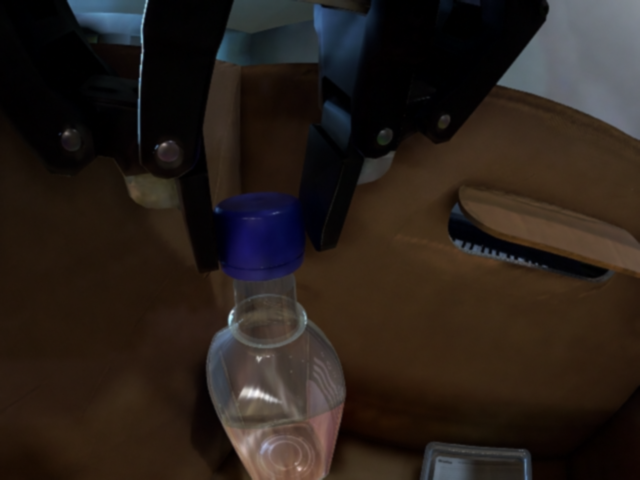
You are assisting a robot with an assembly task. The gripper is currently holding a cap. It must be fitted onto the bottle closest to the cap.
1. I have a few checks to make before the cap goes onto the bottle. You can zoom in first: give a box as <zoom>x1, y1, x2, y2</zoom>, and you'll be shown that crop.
<zoom>180, 170, 330, 320</zoom>
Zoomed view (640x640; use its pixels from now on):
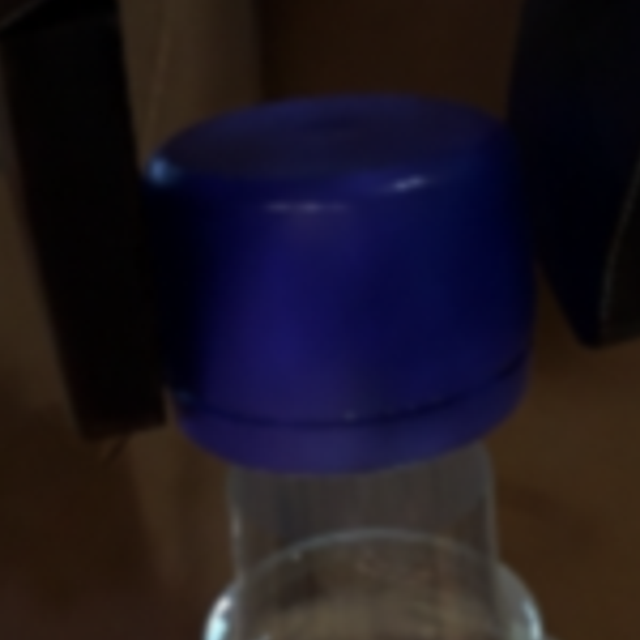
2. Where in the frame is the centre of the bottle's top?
(359, 468)
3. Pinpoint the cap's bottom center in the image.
(351, 388)
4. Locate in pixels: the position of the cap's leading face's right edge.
(530, 371)
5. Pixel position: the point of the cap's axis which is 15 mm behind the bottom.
(334, 215)
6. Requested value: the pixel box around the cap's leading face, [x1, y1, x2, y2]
[172, 317, 531, 482]
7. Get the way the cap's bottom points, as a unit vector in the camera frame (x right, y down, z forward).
[0.01, 0.92, 0.38]
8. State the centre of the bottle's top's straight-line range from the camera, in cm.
10.3 cm
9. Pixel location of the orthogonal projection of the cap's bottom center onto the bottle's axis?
(353, 385)
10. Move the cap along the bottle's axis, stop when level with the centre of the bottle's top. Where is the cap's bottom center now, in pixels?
(356, 472)
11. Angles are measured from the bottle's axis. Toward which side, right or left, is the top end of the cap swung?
left
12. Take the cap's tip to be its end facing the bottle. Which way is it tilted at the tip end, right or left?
right
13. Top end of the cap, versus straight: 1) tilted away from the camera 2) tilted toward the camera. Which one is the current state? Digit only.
1
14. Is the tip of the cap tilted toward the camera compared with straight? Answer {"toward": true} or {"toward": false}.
{"toward": true}
